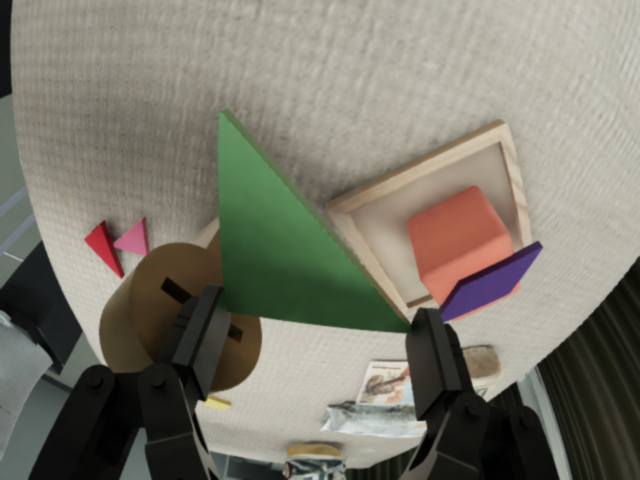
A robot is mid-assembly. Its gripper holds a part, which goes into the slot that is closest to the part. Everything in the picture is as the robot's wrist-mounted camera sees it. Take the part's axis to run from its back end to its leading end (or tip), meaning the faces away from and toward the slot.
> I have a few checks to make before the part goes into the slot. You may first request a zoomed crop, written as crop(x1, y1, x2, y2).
crop(90, 190, 380, 480)
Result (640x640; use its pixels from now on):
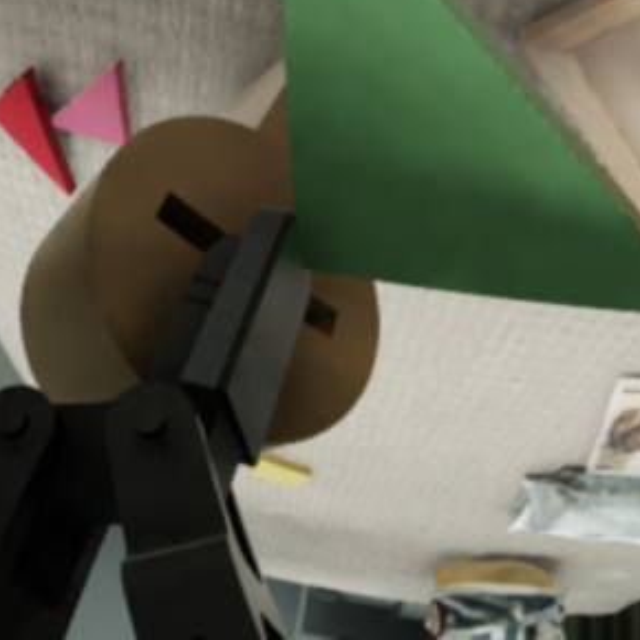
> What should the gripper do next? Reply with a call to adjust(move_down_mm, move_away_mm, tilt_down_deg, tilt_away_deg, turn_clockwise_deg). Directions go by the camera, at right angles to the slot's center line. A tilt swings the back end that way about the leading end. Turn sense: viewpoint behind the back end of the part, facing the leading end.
adjust(-3.0, 2.6, 0, -3, -4)
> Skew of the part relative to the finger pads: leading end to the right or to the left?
Left
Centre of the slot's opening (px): (251, 269)
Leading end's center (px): (304, 256)
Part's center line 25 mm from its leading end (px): (408, 194)
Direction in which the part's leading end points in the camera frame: [-0.79, 0.49, 0.35]
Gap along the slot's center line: 17.2 mm
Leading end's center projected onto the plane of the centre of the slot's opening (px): (251, 288)
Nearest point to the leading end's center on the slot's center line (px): (304, 236)
